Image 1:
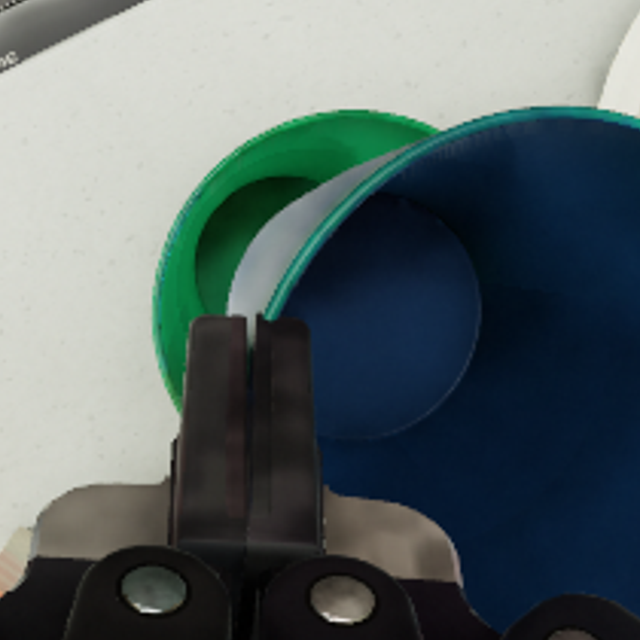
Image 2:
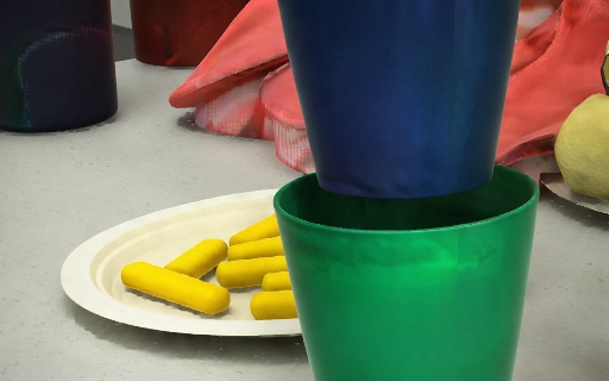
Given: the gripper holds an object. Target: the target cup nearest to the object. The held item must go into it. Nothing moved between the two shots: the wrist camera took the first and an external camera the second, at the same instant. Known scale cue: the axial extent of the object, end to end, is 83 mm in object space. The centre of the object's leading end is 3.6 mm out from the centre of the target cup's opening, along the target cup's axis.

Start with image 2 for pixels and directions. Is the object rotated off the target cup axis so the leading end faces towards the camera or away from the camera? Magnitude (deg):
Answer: 3 degrees towards
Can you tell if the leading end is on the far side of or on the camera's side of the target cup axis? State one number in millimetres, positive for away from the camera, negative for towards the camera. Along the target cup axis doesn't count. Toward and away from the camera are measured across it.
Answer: 0
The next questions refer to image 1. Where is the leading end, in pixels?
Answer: (359, 316)
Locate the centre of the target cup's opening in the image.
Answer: (356, 313)
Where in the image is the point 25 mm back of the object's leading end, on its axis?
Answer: (402, 342)
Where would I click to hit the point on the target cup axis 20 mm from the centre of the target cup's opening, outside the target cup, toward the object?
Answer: (383, 331)
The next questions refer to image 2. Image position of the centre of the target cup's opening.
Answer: (405, 192)
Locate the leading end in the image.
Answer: (405, 180)
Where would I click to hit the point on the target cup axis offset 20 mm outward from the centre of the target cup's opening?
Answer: (402, 126)
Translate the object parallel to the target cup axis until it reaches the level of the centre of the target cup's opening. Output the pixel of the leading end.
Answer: (405, 192)
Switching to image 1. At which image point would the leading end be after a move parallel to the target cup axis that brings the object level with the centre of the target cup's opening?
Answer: (354, 313)
